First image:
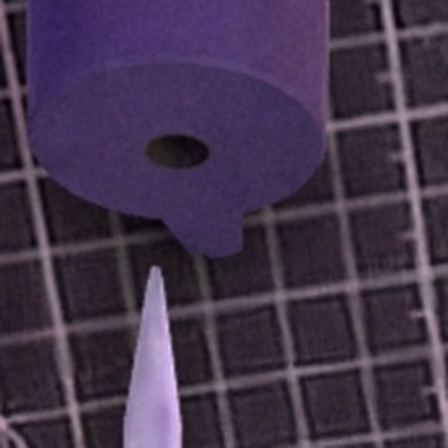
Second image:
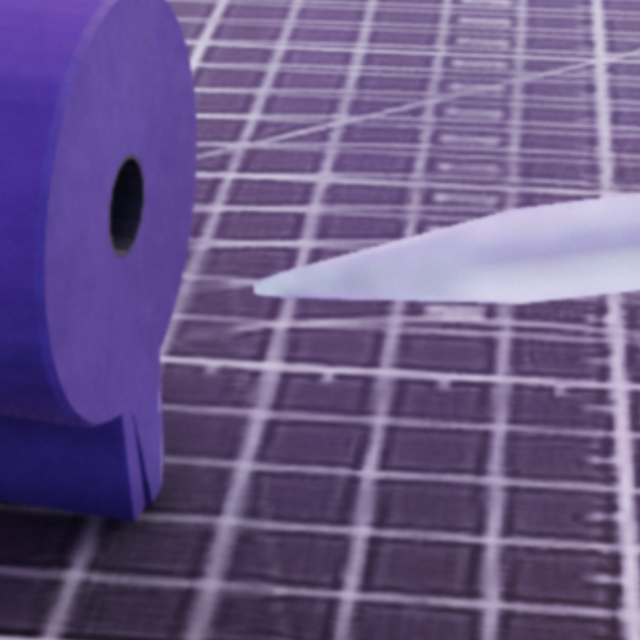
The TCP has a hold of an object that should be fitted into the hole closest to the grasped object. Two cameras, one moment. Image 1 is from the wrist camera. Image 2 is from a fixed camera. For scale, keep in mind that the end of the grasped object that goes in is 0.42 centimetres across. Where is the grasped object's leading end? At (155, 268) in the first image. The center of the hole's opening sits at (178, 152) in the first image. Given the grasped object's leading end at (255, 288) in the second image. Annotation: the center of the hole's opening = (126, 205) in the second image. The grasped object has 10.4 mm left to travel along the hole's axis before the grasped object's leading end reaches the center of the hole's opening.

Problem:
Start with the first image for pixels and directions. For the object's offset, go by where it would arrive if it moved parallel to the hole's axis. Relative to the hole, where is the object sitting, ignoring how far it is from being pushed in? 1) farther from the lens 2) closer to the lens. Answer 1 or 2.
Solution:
1
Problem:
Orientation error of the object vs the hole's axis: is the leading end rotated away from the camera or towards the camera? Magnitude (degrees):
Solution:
14.3° away
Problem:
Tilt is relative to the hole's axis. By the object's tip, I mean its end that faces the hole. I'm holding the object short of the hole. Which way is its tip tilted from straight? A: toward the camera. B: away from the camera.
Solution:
B
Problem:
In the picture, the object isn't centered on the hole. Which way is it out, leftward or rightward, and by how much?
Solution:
Leftward, 2 mm
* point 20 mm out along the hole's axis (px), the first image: (176, 345)
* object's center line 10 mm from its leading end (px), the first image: (154, 350)
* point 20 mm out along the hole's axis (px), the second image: (398, 237)
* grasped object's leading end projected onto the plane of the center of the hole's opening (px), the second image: (116, 270)
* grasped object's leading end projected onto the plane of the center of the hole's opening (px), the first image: (156, 170)
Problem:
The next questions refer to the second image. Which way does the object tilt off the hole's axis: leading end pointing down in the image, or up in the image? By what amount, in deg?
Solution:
12.9° down
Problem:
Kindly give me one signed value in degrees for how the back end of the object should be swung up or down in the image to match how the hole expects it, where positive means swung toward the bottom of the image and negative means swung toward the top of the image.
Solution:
+12.9°
